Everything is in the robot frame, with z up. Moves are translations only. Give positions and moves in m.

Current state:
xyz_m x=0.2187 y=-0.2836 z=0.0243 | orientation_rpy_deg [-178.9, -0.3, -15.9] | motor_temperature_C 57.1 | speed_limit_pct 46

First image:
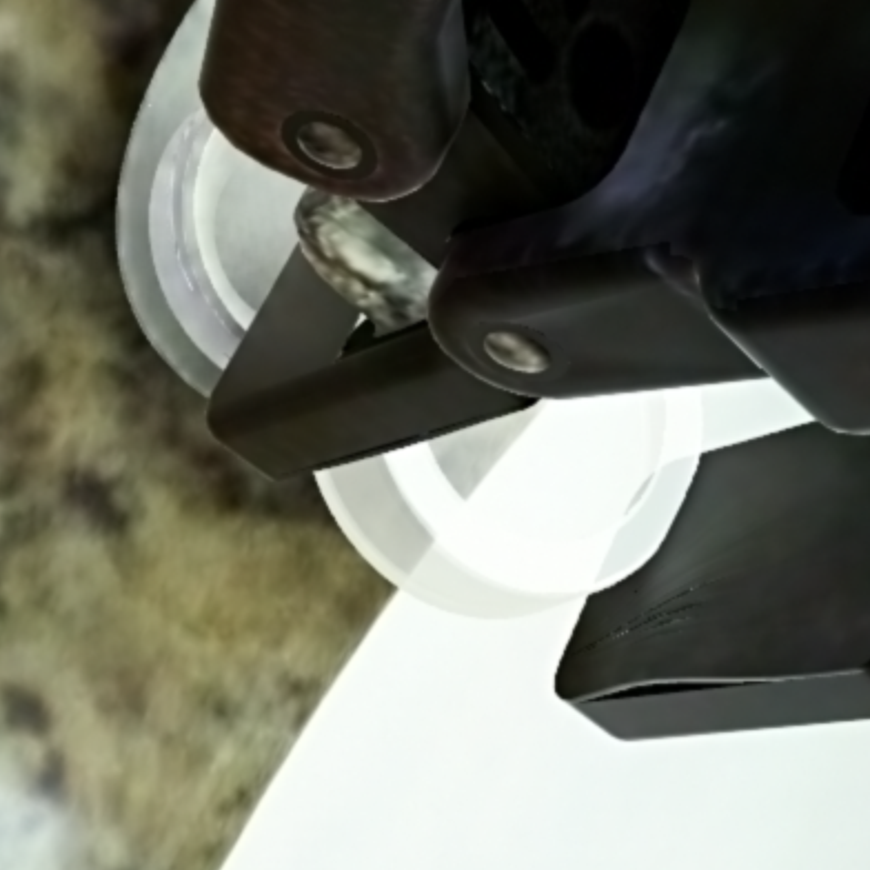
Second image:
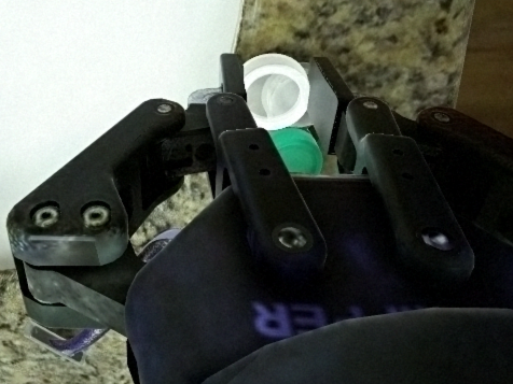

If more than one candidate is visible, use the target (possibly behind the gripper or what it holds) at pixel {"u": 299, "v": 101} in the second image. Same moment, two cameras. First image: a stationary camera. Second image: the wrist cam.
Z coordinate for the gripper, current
0.0243 m

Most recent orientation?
[-178.9, -0.3, -15.9]

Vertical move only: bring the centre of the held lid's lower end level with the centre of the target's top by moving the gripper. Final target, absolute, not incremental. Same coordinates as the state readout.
x=0.2187 y=-0.2836 z=0.0168

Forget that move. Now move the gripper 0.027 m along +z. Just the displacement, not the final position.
x=0.0000 y=0.0000 z=0.0270
